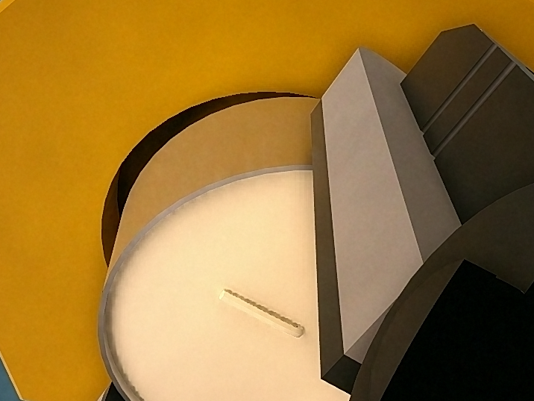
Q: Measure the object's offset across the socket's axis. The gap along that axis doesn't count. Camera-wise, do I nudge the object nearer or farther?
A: farther
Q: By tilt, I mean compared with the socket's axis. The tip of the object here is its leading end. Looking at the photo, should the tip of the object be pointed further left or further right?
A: It should be pointed further right.
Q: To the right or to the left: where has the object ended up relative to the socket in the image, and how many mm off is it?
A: To the right, 2 mm
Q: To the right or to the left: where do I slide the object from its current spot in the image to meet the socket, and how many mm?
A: To the left, 2 mm
